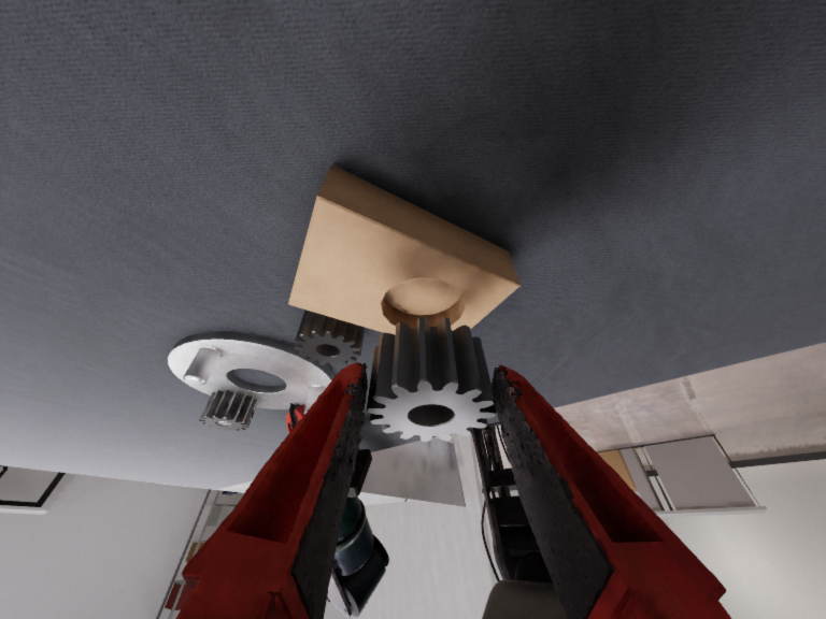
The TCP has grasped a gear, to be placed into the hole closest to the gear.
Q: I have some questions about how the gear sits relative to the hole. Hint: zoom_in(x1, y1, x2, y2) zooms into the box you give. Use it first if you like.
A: zoom_in(240, 80, 610, 450)
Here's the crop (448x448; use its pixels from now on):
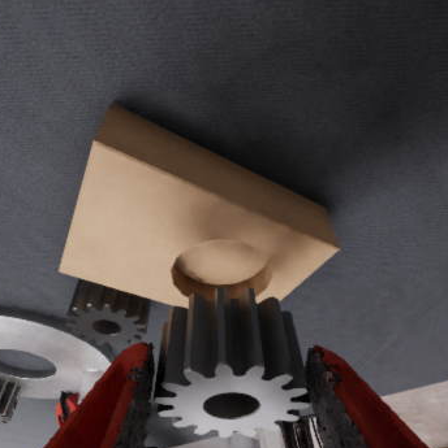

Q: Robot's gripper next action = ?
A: Swing the gear's tail end 6° farther from the camera, pivoting on its leading end. Move the gear 1.9 mm left and 14.9 mm farther from the camera. Then guide it straight in.
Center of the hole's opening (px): (221, 276)
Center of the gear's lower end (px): (228, 331)
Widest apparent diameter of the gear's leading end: 131 px
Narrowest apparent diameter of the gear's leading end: 81 px
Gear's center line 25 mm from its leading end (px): (231, 404)
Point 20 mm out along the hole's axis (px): (222, 314)
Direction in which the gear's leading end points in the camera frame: [0.01, -0.68, 0.73]
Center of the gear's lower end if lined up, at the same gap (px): (223, 353)
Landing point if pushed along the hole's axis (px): (225, 252)
